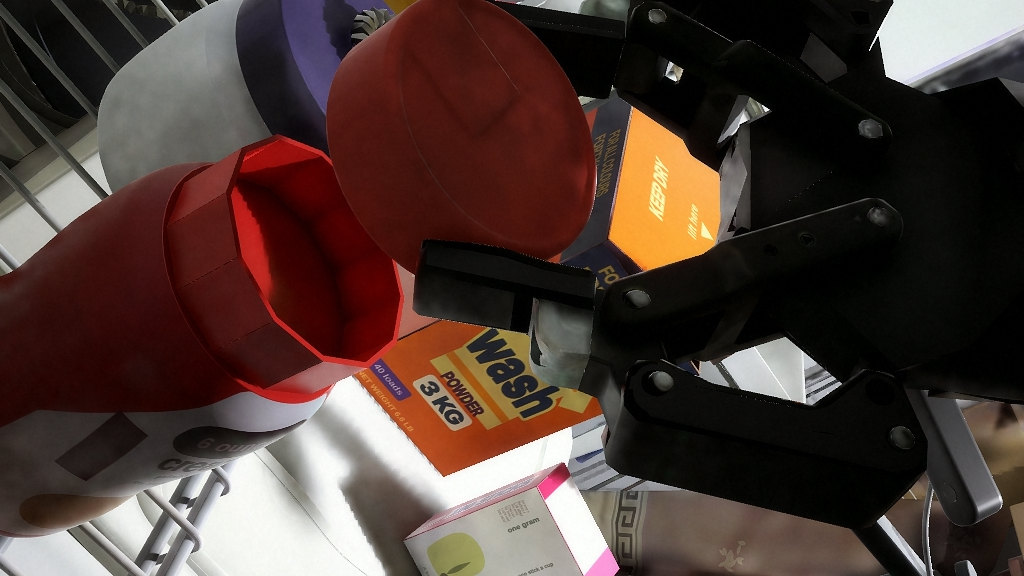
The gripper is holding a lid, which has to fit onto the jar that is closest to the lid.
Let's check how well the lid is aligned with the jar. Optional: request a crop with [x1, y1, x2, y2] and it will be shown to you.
[220, 0, 720, 500]
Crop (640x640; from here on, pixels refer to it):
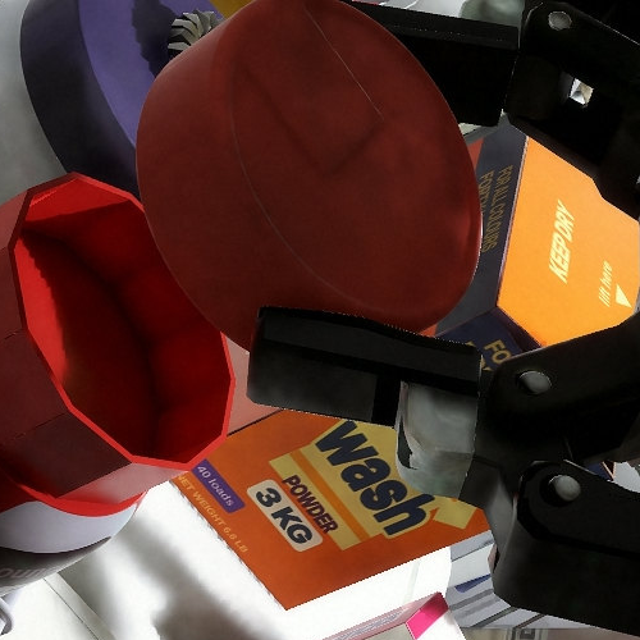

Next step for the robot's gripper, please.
Tilt the lid's back end 16° further from the camera, pivoting on its leading end. Shift the lid 5.2 mm toward the bottom of the picture and 18.5 mm nearer to the camera. Then slide it straight on.

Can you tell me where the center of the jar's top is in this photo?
(132, 318)

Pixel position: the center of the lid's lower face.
(279, 206)

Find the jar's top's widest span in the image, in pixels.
323 px

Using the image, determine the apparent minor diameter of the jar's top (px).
178 px

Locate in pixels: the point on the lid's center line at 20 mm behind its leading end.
(352, 161)

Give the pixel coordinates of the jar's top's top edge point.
(52, 173)

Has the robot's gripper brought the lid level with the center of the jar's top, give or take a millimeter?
No

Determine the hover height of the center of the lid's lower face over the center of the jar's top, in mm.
27.0 mm

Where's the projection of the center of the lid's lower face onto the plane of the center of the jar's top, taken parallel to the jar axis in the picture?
(166, 267)

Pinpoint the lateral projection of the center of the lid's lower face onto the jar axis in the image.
(251, 255)

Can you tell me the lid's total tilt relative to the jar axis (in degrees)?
16°
